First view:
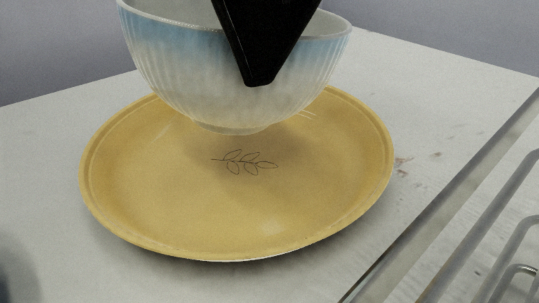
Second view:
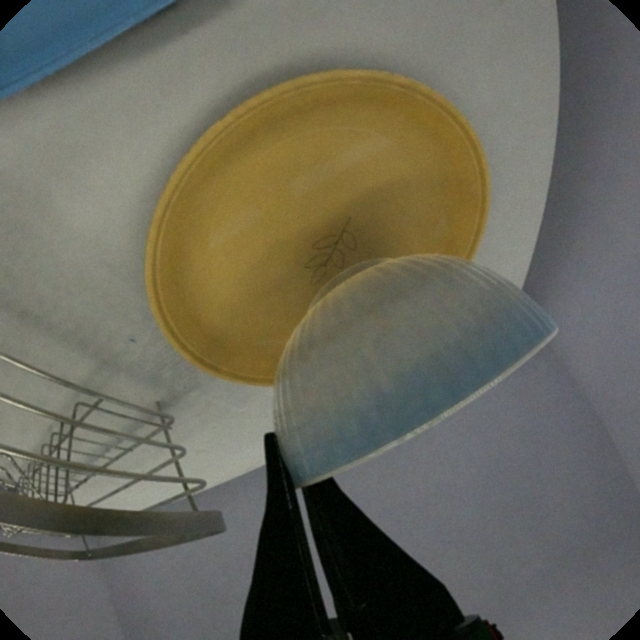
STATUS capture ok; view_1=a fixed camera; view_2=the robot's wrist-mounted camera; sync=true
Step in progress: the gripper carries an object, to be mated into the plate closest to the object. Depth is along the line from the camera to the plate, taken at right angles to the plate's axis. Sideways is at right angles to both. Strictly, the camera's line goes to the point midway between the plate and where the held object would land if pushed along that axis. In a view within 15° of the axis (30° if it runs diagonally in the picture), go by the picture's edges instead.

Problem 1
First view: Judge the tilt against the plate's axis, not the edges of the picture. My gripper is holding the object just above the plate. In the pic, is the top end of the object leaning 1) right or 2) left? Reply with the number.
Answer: 1
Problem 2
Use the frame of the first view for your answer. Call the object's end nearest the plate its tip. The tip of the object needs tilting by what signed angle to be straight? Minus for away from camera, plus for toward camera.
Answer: -4°
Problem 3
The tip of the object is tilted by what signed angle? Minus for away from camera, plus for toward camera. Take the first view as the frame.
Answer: +4°
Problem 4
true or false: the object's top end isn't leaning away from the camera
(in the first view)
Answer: false
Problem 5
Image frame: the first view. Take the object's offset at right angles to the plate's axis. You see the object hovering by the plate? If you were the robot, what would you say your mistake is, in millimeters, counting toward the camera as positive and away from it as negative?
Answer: +7.6 mm
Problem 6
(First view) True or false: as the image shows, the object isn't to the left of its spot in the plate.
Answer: False
